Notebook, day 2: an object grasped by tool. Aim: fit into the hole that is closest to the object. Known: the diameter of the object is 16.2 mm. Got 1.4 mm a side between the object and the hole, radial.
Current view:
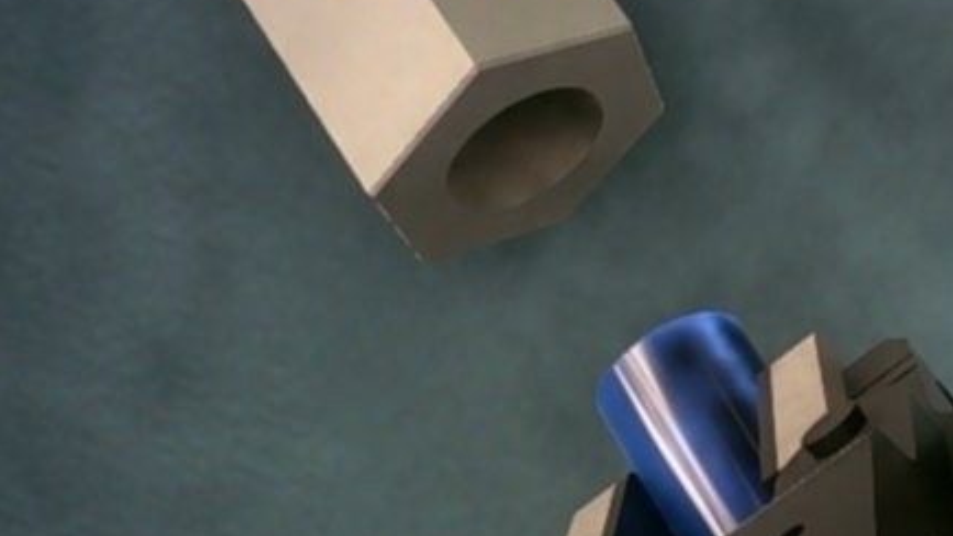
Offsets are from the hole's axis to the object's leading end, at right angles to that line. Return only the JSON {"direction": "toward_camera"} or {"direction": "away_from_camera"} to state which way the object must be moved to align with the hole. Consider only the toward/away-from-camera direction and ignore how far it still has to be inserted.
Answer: {"direction": "away_from_camera"}
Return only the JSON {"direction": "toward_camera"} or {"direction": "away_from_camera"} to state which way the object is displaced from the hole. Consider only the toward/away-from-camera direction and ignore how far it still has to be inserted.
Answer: {"direction": "toward_camera"}
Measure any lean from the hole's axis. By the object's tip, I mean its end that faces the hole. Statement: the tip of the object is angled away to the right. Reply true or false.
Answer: true
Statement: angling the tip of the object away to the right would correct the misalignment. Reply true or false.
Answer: false
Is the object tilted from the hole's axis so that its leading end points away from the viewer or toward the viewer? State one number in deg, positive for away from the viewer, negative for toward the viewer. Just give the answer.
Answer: 7
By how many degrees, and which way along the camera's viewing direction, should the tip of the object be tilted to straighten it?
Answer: 7° toward the camera
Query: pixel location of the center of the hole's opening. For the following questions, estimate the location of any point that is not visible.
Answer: [525, 151]
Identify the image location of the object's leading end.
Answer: [670, 367]
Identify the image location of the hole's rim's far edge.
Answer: [549, 187]
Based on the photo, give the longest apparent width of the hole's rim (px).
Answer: 180 px
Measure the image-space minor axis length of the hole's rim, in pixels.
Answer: 91 px
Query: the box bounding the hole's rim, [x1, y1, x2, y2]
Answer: [445, 87, 603, 213]
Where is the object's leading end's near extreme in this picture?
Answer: [647, 332]
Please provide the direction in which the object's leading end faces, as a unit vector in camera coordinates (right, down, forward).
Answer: [-0.49, -0.76, 0.42]
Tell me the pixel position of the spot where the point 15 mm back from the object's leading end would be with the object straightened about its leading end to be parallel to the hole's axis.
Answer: [752, 488]
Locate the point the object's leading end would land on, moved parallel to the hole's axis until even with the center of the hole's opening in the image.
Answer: [510, 132]
